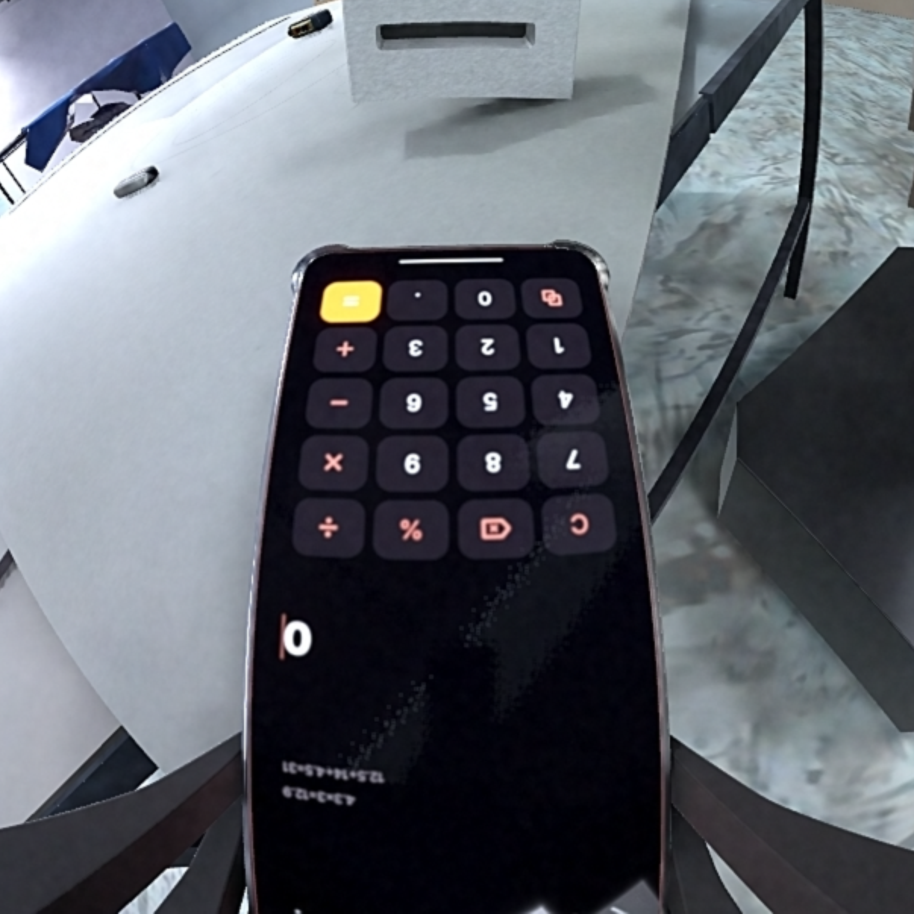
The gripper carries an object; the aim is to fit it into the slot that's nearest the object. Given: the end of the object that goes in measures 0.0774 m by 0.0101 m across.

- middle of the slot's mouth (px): [456, 34]
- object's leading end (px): [449, 250]
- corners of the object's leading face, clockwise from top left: [316, 241], [583, 236], [577, 262], [324, 266]
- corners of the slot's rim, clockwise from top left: [375, 24], [536, 23], [534, 48], [376, 51]
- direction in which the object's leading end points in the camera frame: [-0.01, -0.83, 0.55]

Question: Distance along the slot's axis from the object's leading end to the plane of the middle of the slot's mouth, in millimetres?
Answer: Unclear from nearly end-on: roughly 140 to 168 mm. A side view would settle it.
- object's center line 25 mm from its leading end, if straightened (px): [454, 318]
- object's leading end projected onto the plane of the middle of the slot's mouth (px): [437, 69]

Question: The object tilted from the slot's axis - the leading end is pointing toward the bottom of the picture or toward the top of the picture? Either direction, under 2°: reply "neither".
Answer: up

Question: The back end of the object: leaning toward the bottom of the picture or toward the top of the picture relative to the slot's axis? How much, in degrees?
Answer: down, 11°

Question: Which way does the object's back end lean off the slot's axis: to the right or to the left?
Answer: left

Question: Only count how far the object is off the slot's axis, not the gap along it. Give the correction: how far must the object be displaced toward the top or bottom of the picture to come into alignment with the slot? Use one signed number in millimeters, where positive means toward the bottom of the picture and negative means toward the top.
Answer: -19.0 mm
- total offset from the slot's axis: 21.3 mm
